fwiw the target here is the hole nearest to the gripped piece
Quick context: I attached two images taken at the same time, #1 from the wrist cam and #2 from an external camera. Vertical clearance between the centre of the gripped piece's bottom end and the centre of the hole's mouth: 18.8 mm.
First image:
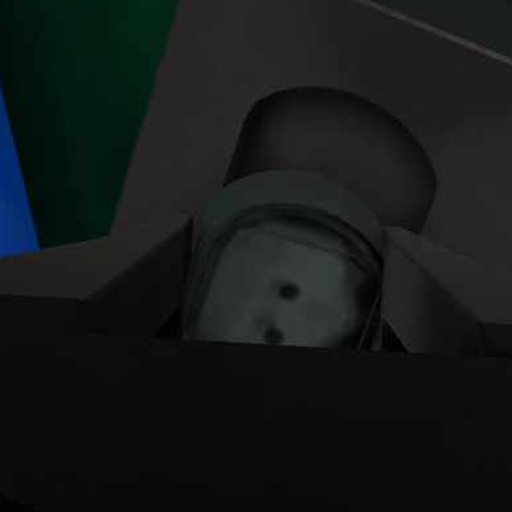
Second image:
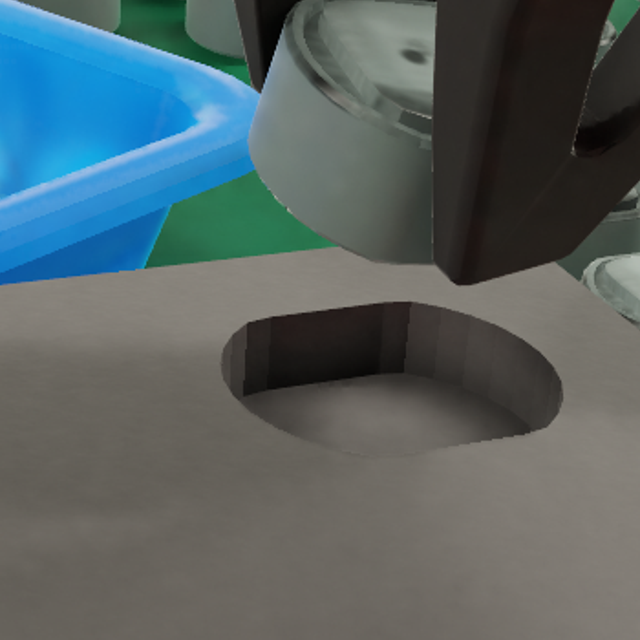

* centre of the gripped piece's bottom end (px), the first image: [284, 267]
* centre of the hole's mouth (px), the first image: [325, 194]
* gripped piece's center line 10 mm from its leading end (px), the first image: [282, 300]
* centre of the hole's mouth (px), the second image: [392, 373]
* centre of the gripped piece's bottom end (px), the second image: [394, 192]
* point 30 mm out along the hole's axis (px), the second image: [423, 68]
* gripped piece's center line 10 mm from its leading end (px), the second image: [430, 97]
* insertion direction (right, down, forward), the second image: [-0.10, 0.85, 0.52]
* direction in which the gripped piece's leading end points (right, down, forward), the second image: [-0.33, 0.72, 0.61]
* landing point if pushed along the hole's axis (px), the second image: [376, 377]
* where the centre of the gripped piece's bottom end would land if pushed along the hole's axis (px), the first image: [323, 207]
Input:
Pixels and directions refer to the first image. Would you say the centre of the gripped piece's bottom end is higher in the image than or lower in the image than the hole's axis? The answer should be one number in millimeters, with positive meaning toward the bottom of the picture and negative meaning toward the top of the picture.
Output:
2.0
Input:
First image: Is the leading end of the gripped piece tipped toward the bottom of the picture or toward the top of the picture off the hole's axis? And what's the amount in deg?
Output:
4 degrees down
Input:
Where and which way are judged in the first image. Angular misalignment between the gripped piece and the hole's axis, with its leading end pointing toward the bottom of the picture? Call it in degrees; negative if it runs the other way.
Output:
4
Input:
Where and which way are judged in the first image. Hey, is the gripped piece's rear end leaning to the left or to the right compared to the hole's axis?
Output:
right
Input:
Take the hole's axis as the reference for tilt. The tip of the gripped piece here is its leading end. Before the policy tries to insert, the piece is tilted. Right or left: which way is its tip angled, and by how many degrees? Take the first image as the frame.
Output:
Left, 15 degrees
